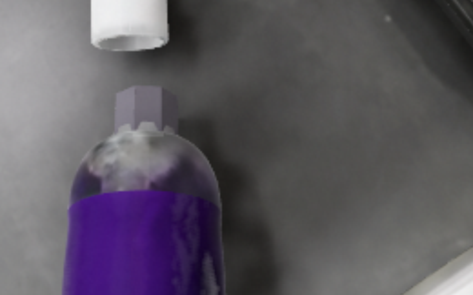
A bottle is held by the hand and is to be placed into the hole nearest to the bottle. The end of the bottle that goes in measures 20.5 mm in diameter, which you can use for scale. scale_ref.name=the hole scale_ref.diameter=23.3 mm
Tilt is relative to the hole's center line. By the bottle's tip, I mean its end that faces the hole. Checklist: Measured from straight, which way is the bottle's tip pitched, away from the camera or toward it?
The tip is pitched 21.0° away from the camera.
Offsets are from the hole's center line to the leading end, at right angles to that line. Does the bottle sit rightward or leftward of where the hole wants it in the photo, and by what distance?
Rightward, 4.6 mm
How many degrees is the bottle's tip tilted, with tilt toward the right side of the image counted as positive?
2.7°
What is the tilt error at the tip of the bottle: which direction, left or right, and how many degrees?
Right, 2.7°
